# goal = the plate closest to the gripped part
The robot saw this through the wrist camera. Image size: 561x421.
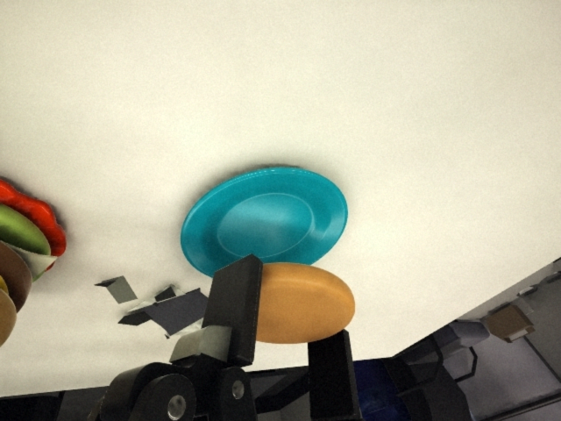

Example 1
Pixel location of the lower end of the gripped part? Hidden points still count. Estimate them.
(284, 298)
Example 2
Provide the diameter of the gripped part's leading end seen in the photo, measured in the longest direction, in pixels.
133 px
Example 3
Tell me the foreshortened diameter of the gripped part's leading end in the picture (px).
67 px
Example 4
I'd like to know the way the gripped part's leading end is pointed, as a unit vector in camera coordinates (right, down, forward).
[0.02, -0.70, 0.72]
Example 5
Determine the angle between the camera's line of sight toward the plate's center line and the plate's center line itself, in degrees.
52 degrees
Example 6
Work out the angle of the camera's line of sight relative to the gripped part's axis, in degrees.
62 degrees
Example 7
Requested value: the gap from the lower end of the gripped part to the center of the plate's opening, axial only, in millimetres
42.5 mm
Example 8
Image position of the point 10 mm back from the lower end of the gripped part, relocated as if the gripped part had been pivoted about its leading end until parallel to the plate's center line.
(289, 318)
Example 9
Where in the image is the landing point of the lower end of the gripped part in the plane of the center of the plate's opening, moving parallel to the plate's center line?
(266, 233)
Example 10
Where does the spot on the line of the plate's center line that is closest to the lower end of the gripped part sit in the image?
(286, 302)
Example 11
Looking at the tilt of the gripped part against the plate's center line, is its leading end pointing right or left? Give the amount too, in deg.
Right, 14 degrees
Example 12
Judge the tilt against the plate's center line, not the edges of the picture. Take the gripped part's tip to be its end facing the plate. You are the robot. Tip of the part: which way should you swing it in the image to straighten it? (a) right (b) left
b
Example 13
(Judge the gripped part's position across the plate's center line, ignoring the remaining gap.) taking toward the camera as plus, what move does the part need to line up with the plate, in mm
-4.2 mm
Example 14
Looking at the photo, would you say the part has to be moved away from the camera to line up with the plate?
Yes
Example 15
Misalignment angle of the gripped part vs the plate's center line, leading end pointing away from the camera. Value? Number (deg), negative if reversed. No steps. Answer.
4
